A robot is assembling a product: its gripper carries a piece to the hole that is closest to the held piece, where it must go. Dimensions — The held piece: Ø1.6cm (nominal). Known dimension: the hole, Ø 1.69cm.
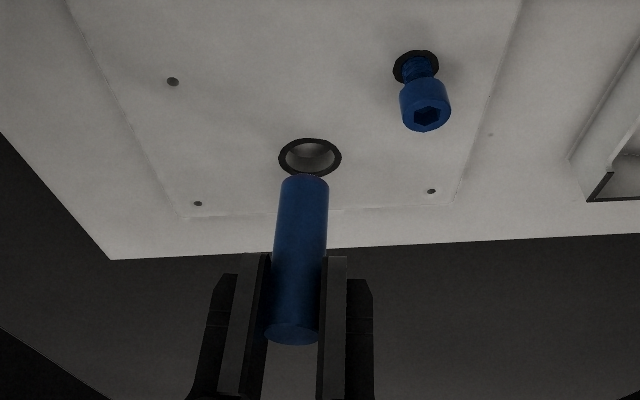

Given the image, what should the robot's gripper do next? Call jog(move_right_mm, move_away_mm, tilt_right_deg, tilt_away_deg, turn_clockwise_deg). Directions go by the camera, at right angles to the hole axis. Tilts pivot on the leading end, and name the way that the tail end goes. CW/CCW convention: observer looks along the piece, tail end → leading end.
jog(1.9, 1.7, 5, 1, 0)

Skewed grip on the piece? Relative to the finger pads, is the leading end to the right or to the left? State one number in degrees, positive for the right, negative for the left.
-1

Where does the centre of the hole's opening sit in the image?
[310, 159]

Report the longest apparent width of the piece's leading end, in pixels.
49

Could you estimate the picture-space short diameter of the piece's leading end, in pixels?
29

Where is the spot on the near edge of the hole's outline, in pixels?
[309, 142]

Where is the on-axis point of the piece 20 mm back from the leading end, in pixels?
[300, 240]

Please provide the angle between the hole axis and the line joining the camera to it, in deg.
51

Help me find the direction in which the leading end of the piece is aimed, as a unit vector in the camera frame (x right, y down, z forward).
[0.06, -0.81, 0.58]

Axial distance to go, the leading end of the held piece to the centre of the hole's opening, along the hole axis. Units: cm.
1.3 cm

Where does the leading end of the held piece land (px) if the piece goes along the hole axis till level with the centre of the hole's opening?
[304, 156]
